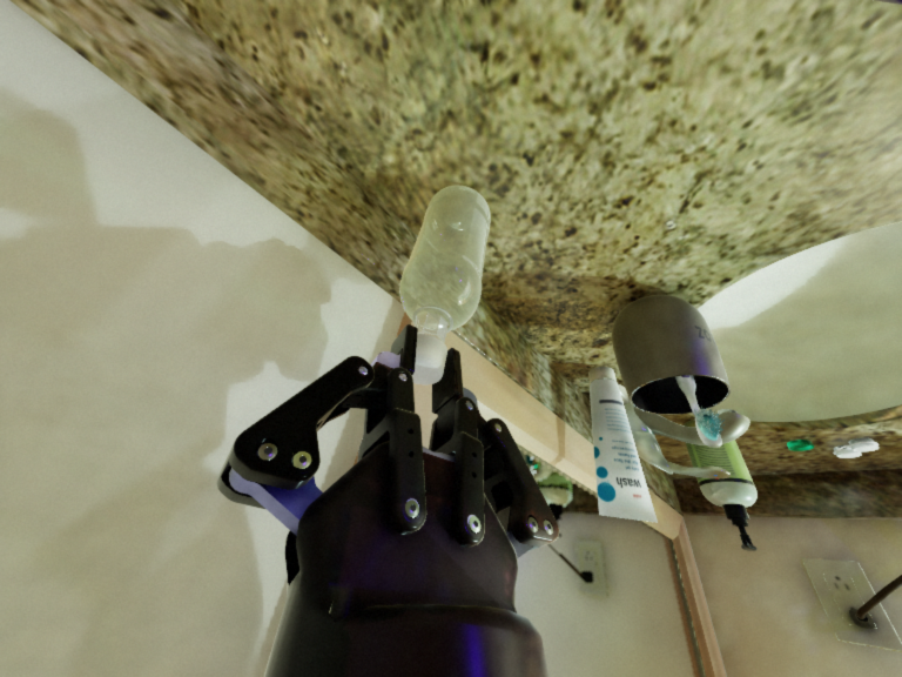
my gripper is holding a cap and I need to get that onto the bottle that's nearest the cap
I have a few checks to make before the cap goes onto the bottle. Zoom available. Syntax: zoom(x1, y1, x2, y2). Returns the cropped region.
zoom(370, 290, 490, 410)
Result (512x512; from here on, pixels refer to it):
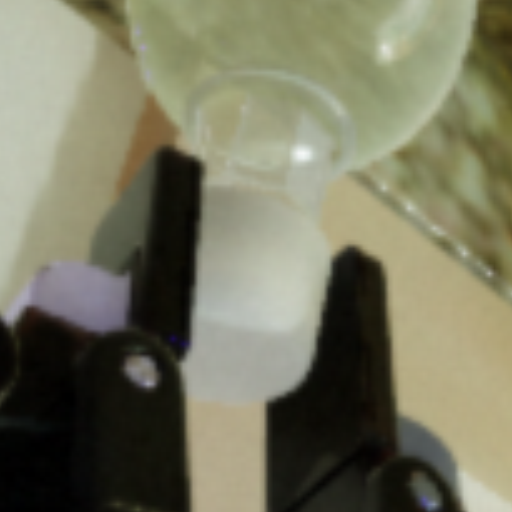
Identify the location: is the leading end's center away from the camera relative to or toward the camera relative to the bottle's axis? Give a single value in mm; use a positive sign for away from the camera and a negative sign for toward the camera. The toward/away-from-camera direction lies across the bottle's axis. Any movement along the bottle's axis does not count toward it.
-3.3
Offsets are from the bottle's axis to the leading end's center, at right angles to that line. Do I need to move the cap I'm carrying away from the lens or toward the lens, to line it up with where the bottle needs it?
I need to move it away from the lens.
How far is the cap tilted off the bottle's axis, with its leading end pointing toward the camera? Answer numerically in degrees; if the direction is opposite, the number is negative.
-1
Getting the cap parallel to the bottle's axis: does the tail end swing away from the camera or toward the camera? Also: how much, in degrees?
Away, 1°
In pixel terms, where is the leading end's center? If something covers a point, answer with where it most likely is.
(236, 246)
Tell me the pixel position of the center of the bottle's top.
(247, 219)
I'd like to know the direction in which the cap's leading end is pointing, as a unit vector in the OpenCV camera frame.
[0.13, -0.77, 0.62]
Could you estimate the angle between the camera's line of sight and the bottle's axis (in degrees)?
54°
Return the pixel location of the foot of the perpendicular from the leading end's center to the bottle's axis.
(237, 260)
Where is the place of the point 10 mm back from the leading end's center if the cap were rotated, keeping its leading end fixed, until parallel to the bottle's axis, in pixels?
(222, 303)
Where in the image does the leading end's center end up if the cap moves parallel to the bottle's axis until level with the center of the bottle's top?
(246, 206)
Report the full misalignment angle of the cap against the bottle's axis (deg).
1°
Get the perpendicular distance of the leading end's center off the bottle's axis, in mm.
3.4 mm
